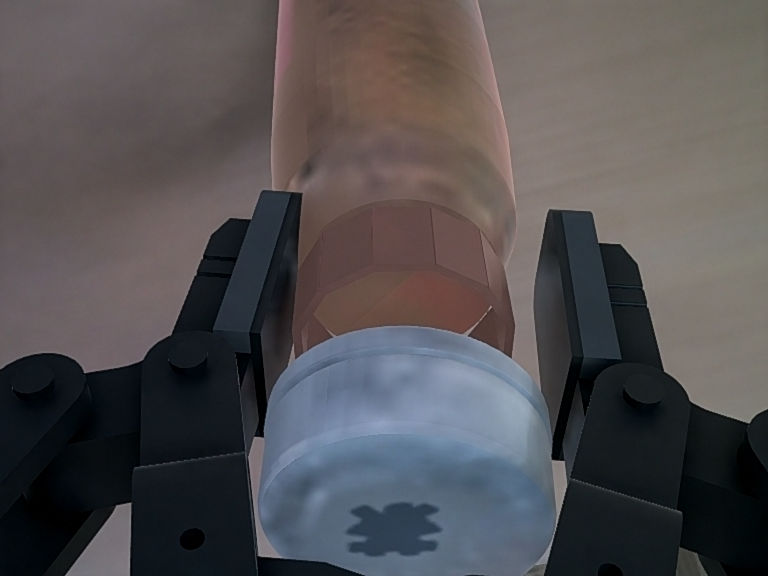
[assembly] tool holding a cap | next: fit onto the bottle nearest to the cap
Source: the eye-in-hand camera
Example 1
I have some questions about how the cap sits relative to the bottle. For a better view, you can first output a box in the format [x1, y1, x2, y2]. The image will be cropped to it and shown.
[210, 146, 640, 576]
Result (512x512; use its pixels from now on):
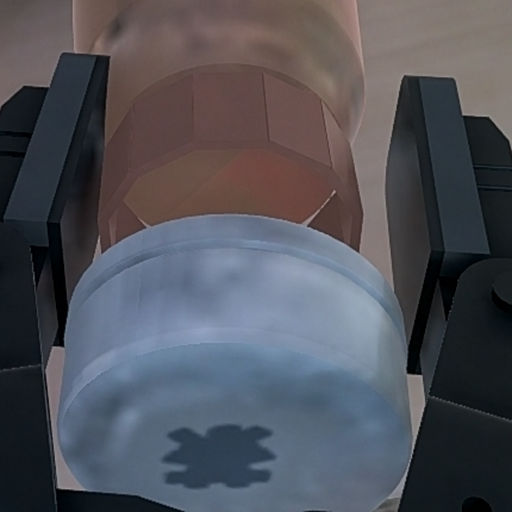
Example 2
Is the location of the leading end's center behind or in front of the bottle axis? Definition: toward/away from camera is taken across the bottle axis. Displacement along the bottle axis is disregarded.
Behind
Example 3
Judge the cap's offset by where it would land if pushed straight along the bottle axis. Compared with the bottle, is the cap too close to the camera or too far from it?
Too far
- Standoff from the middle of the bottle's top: 13.7 mm
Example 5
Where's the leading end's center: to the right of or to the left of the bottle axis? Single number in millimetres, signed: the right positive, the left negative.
0.2
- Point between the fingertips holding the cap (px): (252, 137)
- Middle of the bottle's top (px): (230, 242)
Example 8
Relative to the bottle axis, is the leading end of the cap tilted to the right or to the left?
Right
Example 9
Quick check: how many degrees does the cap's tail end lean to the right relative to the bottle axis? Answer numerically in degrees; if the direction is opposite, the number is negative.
-3.5
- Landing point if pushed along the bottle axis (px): (232, 254)
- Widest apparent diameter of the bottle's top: 267 px
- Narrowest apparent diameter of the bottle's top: 189 px
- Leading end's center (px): (234, 334)
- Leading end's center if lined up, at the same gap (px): (232, 322)
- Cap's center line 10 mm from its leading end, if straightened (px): (237, 401)
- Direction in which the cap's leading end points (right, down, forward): [0.06, -0.65, 0.76]
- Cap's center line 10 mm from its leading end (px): (231, 401)
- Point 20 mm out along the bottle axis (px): (234, 363)
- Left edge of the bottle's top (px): (96, 246)
